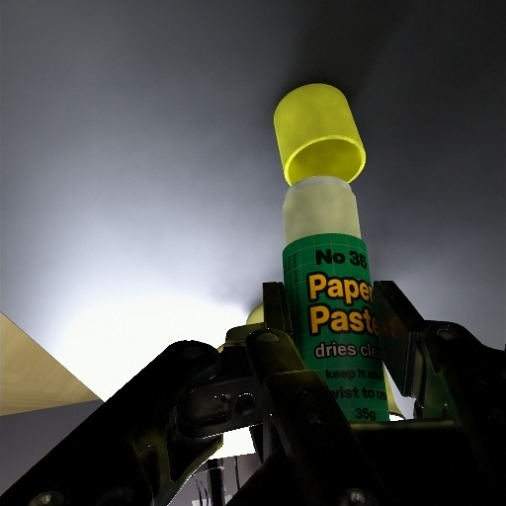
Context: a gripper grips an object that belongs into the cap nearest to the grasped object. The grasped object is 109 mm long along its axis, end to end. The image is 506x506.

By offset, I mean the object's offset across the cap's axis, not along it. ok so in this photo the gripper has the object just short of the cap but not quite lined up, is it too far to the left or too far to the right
too far to the left
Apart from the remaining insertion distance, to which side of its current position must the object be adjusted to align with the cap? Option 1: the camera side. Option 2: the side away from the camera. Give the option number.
1
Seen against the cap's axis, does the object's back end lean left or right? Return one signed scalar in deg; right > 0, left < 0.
-7.7
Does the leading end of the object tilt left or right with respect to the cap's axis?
right
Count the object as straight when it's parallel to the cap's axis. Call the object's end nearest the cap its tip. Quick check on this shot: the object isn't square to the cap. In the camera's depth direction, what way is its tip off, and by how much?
Toward the camera, 6.6°
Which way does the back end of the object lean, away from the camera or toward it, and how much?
Away from the camera, 6.6 degrees.
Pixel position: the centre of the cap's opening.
(325, 166)
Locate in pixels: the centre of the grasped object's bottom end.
(318, 192)
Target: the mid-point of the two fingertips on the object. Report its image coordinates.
(326, 308)
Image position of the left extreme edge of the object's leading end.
(285, 198)
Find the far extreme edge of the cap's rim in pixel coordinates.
(330, 189)
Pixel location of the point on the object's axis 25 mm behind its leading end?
(323, 253)
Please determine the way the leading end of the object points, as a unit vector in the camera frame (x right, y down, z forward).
[-0.03, -0.91, 0.42]
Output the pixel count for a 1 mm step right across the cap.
2.8
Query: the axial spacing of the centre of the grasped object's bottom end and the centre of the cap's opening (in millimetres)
5
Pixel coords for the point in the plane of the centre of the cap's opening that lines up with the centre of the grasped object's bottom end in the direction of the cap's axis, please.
(315, 183)
